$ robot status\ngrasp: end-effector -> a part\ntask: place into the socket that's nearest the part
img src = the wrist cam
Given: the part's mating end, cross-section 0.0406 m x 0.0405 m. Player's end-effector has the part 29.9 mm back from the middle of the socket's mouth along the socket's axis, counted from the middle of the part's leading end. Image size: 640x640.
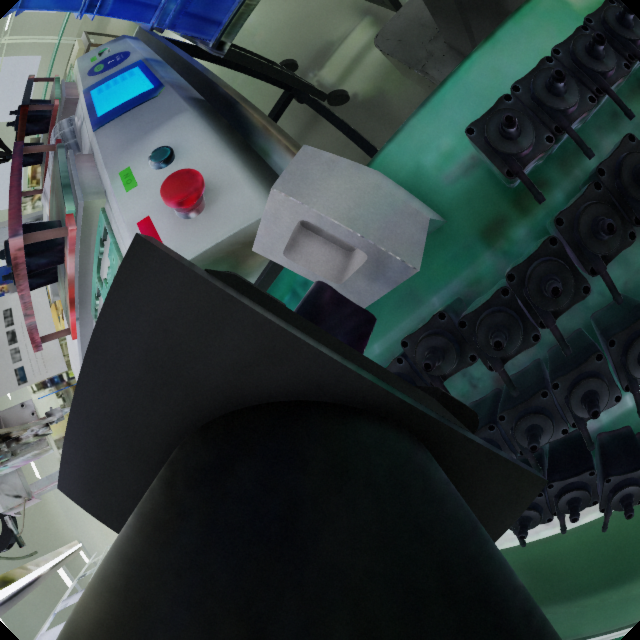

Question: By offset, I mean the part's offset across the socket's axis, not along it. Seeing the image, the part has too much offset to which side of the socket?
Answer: The right
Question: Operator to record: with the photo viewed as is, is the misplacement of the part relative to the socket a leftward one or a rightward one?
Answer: Rightward
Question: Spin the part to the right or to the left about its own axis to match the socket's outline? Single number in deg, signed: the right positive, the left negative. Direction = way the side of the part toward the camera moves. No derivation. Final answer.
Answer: +2.6
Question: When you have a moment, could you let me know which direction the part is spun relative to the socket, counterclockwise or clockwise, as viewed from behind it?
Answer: Counterclockwise
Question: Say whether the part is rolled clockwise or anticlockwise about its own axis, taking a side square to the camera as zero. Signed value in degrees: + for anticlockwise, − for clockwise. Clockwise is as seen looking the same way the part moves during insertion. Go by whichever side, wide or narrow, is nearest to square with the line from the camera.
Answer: -8.0
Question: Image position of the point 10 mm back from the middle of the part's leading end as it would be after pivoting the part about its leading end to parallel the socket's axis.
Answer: (330, 325)
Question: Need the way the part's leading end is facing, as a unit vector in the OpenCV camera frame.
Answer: [0.46, -0.79, 0.41]
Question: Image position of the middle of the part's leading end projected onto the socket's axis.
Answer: (303, 296)
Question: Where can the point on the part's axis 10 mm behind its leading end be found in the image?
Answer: (328, 324)
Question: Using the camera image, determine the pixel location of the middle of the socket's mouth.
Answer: (322, 255)
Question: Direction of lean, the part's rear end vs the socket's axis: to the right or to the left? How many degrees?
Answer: Left, 7.8 degrees
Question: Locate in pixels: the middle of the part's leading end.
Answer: (336, 310)
